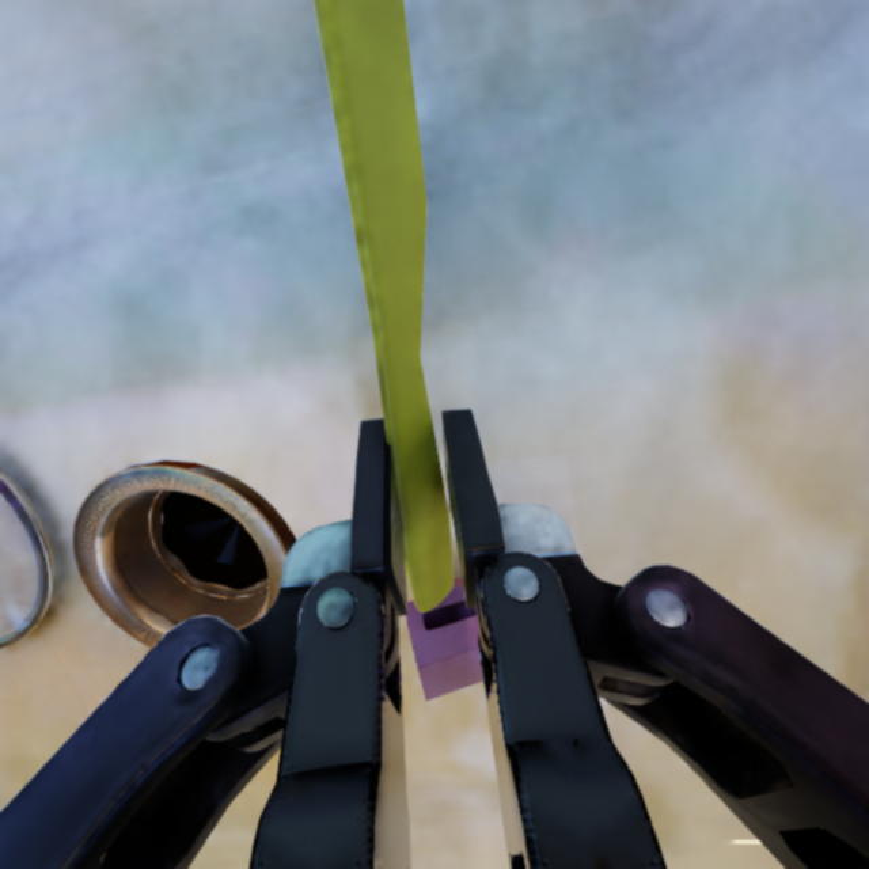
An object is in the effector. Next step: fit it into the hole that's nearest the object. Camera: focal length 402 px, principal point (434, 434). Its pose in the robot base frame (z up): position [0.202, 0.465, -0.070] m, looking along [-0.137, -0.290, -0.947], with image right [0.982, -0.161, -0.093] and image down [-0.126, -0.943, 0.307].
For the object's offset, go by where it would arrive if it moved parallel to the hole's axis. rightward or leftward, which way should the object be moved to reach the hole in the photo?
rightward
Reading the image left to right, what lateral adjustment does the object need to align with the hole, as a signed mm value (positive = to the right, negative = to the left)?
+4 mm
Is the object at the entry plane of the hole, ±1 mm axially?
no
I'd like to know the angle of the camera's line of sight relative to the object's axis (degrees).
33
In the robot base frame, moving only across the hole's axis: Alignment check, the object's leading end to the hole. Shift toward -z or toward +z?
-z
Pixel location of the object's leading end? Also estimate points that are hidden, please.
(436, 601)
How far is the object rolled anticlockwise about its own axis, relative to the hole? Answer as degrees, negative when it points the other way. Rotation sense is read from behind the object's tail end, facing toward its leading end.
28
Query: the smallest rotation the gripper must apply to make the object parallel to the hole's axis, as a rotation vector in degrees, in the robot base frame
[4, 0, 0]
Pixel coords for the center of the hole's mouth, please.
(450, 614)
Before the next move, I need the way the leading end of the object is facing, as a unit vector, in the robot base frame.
[-0.09, -0.95, -0.29]
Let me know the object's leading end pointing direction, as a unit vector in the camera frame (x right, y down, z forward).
[0.09, 0.82, 0.56]
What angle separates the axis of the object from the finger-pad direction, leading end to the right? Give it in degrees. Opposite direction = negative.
0
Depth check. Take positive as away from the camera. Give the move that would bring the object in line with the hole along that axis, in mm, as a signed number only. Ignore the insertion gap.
+4
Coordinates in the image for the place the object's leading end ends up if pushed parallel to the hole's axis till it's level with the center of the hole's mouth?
(440, 628)
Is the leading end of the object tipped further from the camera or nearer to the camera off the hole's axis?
nearer
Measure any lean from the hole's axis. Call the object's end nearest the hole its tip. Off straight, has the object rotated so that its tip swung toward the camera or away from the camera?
Toward the camera
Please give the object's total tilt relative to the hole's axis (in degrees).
4
